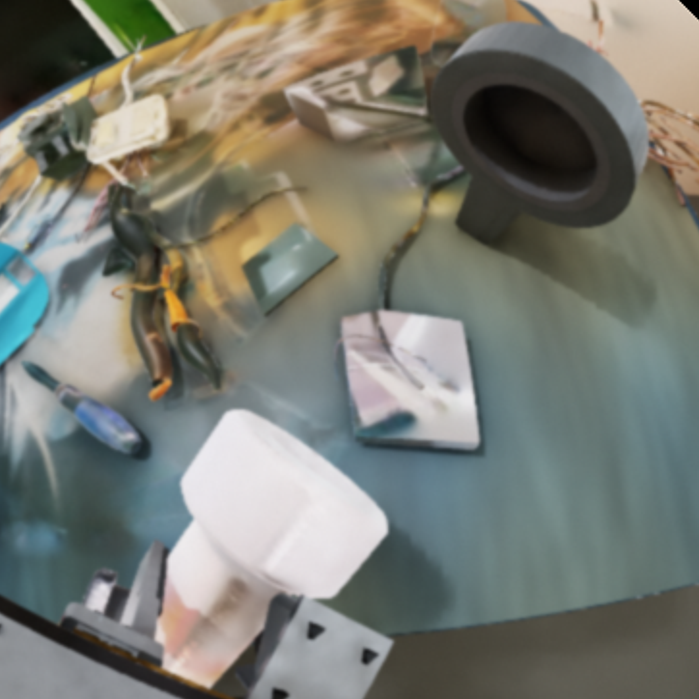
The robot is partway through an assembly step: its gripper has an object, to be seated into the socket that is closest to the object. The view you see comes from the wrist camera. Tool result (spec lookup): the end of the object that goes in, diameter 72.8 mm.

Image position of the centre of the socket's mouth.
(528,145)

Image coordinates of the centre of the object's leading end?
(314,462)

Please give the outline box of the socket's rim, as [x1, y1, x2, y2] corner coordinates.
[463, 84, 597, 200]

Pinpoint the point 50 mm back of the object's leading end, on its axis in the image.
(236,565)

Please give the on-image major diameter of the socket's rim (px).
151 px

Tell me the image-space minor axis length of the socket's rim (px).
92 px

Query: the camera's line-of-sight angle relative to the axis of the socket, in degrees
44 degrees

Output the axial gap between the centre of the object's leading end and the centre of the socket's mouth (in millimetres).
198 mm

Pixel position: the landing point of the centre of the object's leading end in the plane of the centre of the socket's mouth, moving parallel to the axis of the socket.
(541,128)

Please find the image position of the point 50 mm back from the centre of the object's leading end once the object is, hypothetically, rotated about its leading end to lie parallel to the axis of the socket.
(234,569)

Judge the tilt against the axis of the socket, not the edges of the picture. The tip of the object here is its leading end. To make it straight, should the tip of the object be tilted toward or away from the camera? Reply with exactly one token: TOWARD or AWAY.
AWAY

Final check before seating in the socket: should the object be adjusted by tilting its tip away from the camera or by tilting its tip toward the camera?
It should be adjusted by tilting its tip 7° away from the camera.

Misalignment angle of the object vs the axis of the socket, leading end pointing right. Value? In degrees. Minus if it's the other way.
0

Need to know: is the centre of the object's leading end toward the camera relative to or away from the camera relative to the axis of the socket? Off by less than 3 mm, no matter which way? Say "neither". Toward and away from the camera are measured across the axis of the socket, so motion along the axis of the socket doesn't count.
toward

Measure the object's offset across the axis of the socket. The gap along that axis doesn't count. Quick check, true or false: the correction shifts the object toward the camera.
False
